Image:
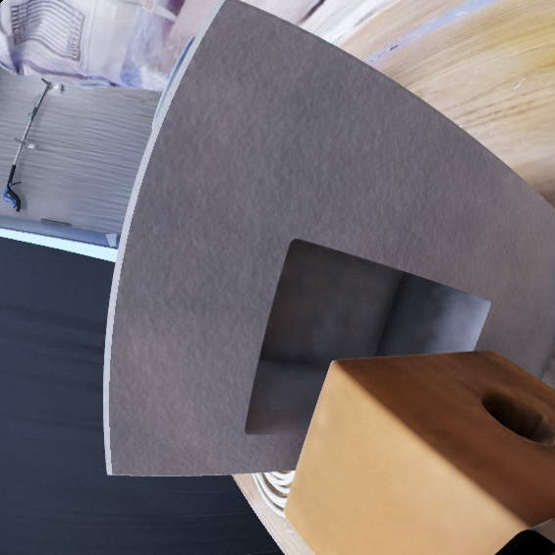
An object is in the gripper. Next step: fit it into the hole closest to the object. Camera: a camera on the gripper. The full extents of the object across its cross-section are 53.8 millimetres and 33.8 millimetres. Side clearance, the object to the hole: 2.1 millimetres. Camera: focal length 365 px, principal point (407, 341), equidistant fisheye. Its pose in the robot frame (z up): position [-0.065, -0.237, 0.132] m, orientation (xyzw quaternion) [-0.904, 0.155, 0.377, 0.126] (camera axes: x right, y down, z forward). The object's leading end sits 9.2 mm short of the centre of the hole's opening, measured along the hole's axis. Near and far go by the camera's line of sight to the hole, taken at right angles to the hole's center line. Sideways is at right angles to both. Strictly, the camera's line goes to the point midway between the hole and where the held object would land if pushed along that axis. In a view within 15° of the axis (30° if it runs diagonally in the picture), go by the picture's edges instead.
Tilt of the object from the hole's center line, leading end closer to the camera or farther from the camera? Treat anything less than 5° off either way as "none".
Closer
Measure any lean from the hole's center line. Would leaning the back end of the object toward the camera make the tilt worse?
No
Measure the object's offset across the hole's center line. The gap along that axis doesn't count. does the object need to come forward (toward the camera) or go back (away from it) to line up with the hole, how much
forward, 5.8 mm
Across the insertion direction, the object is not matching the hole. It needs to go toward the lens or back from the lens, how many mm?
Toward the lens, 5.8 mm.
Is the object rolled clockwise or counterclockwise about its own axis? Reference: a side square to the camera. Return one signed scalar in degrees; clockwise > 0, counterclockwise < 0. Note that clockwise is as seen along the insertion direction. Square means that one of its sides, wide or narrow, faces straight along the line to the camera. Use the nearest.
-33
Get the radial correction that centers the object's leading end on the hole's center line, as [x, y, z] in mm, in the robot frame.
[7.2, 7.5, 1.4]
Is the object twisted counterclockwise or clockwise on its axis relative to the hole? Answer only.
Counterclockwise
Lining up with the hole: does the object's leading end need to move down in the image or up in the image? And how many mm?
Up, 8.7 mm
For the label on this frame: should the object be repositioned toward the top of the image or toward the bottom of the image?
Top
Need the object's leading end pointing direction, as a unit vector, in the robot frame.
[-0.62, 0.76, 0.18]
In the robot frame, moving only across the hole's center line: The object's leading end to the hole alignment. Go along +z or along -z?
+z
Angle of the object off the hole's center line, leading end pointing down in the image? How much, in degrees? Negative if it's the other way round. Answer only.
-2
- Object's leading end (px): (402, 420)
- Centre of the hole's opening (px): (387, 357)
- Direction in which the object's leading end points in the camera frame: [-0.69, -0.49, 0.54]
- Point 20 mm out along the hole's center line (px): (450, 401)
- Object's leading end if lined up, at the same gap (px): (413, 375)
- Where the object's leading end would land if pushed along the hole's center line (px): (378, 399)
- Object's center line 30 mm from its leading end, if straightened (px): (509, 506)
